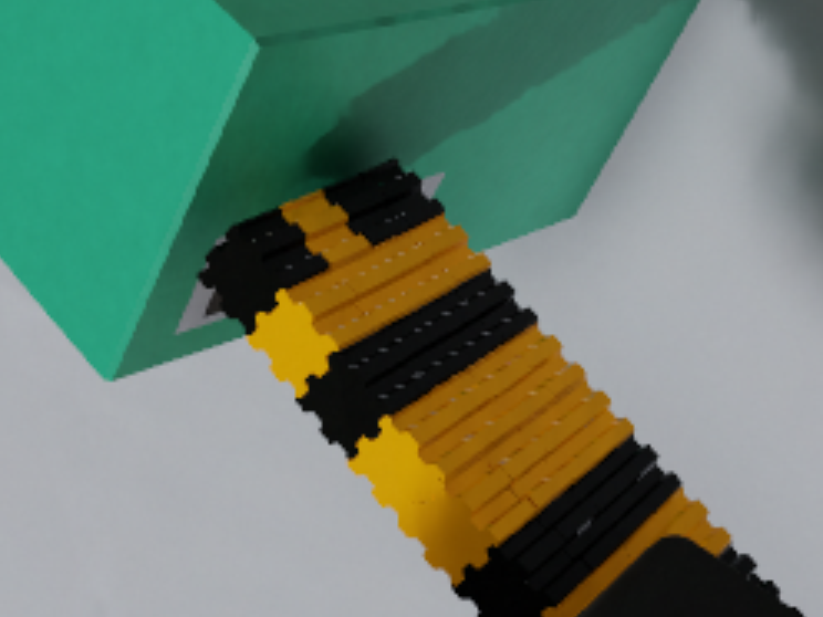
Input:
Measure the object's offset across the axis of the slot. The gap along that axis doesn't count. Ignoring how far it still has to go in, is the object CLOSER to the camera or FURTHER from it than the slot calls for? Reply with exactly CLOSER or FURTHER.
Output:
CLOSER
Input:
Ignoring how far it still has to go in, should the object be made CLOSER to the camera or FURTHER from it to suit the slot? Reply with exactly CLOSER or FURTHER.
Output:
FURTHER
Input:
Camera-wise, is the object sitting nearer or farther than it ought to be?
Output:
nearer
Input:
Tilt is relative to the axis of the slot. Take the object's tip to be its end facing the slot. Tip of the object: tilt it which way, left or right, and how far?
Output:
6° to the left
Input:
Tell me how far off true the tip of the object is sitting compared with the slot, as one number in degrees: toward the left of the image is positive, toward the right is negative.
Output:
-6°
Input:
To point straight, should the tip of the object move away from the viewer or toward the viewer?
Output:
away
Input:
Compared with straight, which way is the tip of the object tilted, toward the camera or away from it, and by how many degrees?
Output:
Toward the camera, 13°
